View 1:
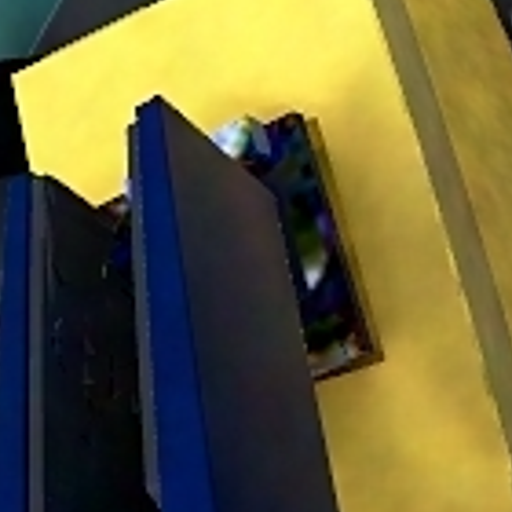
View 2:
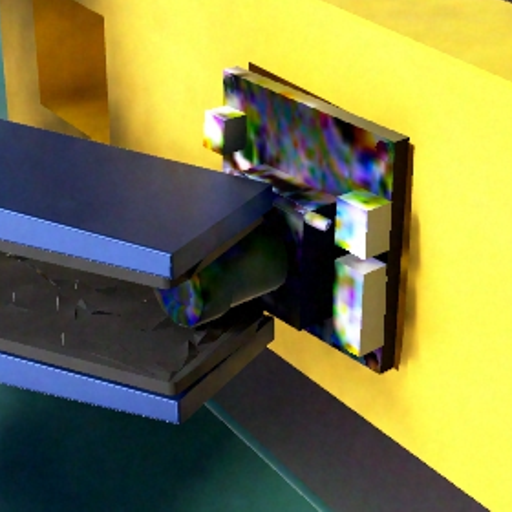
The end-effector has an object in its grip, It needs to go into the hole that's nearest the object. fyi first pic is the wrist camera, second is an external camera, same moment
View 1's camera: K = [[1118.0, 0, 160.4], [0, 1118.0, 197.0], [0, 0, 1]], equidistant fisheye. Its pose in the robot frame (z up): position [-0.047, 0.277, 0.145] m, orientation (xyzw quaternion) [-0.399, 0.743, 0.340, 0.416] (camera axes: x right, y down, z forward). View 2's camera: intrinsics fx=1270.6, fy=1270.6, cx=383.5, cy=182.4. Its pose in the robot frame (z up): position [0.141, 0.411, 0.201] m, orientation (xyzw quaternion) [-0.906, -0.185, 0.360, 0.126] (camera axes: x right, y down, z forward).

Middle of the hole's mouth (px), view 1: (238, 274)
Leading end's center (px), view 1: (230, 276)
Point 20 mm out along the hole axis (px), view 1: (173, 263)
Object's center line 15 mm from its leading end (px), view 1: (177, 264)
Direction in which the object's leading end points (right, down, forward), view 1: [0.55, 0.17, 0.82]
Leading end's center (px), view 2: (314, 213)
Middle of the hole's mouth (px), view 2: (323, 213)
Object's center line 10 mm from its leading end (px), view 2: (264, 231)
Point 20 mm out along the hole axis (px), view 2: (217, 253)
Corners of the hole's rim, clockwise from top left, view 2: (248, 61), (416, 146), (400, 372), (247, 268)
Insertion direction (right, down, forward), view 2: [0.74, -0.27, 0.62]
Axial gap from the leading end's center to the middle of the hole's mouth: 2 mm
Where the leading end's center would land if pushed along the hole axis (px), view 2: (322, 210)
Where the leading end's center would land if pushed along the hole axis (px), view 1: (235, 276)

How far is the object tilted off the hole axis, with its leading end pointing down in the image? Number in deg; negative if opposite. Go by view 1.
1

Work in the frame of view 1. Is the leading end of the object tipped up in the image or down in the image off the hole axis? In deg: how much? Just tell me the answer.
1° down

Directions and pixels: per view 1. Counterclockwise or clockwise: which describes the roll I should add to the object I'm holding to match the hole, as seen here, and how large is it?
Clockwise, 2°.

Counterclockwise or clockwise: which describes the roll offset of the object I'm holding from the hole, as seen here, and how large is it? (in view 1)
Counterclockwise, 2°.

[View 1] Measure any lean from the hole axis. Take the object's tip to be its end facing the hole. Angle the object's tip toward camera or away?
away

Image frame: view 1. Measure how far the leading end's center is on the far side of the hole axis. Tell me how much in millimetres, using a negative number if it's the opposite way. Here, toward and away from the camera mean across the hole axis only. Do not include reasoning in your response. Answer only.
0

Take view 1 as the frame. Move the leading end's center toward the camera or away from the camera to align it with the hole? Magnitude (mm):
0 mm

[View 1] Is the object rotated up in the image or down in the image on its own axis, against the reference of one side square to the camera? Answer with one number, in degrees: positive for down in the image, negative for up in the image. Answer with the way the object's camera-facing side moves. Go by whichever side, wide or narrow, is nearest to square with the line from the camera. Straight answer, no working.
-31

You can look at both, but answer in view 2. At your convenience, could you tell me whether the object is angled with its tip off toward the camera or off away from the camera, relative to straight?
Away
